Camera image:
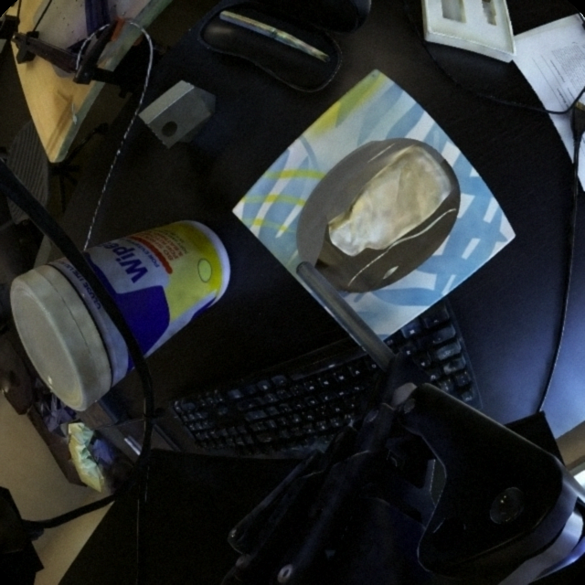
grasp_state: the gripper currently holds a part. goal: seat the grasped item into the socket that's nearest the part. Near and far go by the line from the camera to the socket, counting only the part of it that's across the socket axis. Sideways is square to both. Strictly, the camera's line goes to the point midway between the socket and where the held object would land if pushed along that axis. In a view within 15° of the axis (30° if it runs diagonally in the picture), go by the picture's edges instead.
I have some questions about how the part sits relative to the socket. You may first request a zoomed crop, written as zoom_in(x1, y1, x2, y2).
zoom_in(150, 110, 400, 360)
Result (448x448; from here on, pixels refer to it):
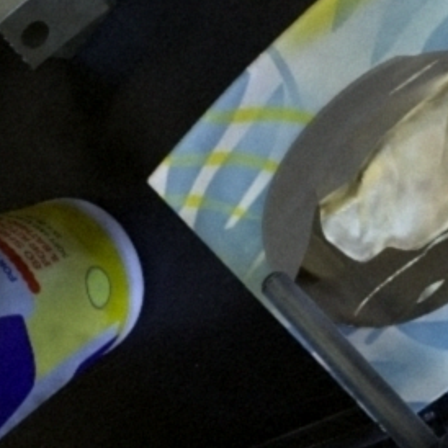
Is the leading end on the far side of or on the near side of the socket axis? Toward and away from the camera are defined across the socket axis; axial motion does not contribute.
Far side
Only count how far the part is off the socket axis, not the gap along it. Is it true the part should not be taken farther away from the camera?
Yes
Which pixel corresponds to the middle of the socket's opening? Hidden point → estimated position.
(35, 34)
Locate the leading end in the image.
(268, 278)
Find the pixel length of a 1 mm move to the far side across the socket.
1.6
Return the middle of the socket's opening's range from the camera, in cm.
26.2 cm
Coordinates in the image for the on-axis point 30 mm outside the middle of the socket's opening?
(58, 56)
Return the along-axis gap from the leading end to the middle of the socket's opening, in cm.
17.4 cm
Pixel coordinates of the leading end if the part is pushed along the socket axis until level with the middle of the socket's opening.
(35, 41)
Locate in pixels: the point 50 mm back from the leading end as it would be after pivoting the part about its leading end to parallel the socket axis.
(387, 405)
